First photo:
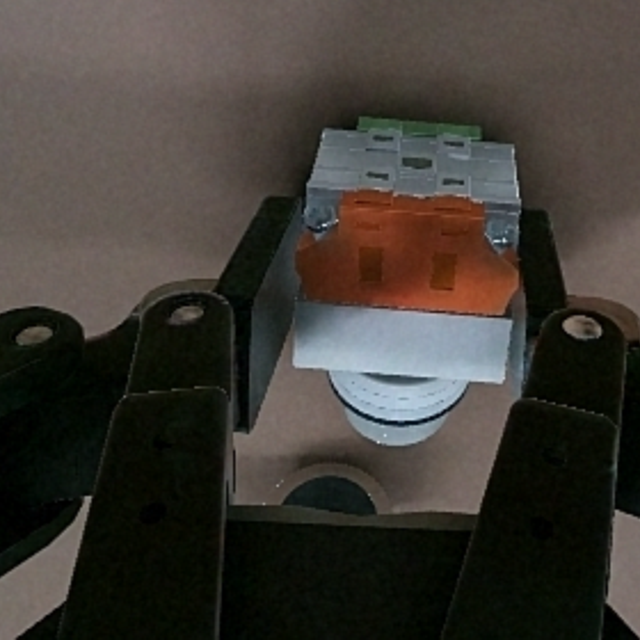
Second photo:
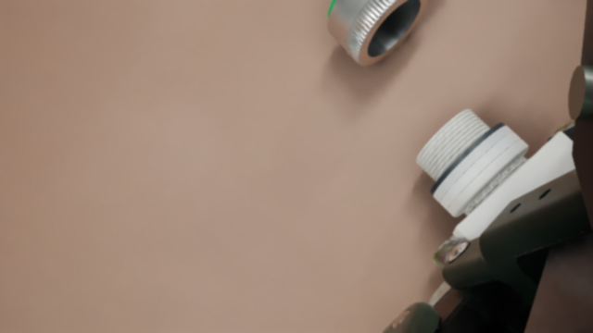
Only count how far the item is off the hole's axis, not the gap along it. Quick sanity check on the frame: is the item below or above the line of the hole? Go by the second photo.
Below
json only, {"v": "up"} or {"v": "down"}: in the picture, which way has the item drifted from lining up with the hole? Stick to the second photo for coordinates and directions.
{"v": "down"}
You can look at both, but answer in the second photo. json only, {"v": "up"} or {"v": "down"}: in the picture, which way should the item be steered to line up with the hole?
{"v": "up"}
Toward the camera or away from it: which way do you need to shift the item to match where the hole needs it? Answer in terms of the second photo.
Away
